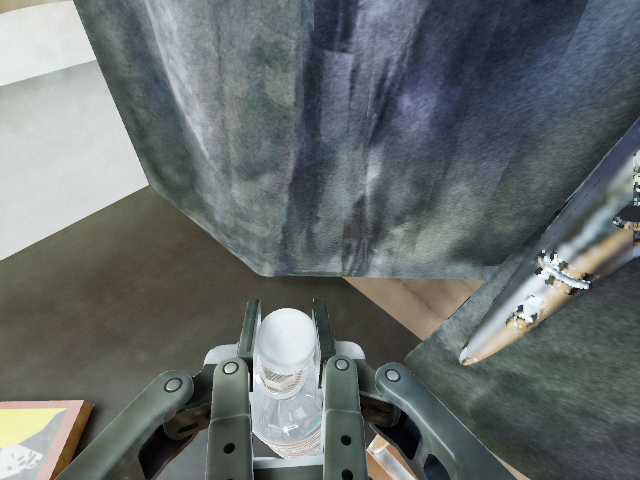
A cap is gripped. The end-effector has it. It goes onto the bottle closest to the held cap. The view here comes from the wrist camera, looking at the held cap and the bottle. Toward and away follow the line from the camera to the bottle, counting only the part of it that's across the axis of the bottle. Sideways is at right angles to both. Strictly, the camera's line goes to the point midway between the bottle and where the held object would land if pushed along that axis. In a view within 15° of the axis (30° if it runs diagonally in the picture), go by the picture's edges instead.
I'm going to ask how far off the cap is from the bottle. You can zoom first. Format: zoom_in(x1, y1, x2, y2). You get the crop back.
zoom_in(250, 300, 360, 410)
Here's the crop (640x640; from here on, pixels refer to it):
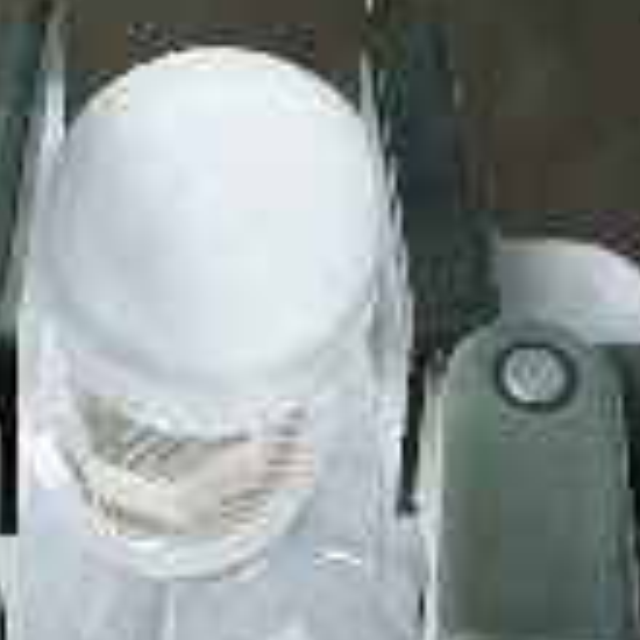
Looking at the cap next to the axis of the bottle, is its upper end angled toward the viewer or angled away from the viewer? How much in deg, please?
3° toward
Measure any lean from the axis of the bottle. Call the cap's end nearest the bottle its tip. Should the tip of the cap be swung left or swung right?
It should be swung right.
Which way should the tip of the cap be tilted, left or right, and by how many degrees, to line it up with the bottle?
Right, 7 degrees
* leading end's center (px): (213, 259)
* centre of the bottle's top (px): (167, 372)
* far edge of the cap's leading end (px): (163, 110)
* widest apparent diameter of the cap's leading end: 341 px
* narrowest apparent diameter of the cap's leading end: 331 px
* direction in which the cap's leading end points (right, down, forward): [-0.11, 0.63, 0.77]
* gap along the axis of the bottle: 29 mm
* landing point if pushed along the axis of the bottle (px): (244, 371)
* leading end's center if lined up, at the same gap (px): (125, 260)
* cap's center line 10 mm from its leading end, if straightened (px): (200, 213)
